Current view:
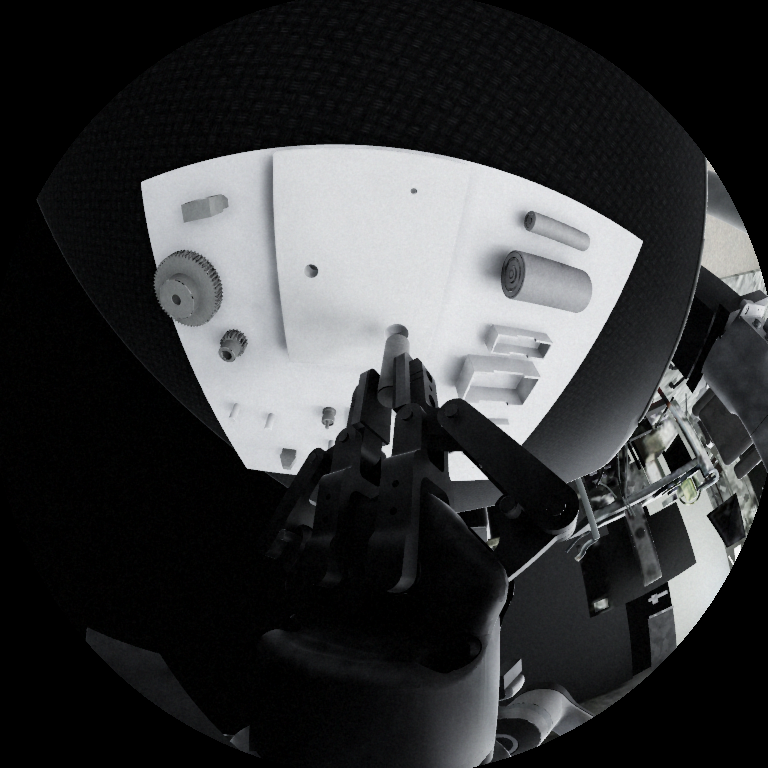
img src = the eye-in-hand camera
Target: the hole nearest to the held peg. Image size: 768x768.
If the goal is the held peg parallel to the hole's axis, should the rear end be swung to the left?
no
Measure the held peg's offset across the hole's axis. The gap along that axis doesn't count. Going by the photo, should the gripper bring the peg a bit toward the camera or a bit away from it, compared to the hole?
A bit away from the camera, 3.6 mm.
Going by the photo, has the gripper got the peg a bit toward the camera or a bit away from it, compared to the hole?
A bit toward the camera, 3.6 mm.
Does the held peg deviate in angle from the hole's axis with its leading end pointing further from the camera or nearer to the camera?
further
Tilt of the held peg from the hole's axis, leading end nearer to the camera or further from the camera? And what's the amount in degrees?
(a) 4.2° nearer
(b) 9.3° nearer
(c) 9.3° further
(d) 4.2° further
d
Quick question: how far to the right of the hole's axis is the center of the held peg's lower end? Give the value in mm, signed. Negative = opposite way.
+0.3
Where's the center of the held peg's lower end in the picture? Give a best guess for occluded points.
(397, 344)
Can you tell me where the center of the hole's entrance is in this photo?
(396, 334)
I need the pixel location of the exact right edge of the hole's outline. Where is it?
(408, 333)
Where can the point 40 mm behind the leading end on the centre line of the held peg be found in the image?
(393, 385)
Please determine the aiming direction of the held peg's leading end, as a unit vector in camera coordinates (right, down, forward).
[0.10, -0.66, 0.75]
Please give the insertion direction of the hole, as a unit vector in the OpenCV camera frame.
[-0.01, -0.71, 0.71]
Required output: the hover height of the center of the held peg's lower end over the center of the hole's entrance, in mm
16.6 mm
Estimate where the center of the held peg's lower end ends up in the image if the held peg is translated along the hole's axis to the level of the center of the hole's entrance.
(396, 329)
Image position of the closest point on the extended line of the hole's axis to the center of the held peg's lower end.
(397, 348)
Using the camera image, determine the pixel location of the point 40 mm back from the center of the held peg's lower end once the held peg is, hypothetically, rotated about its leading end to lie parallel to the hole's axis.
(401, 389)
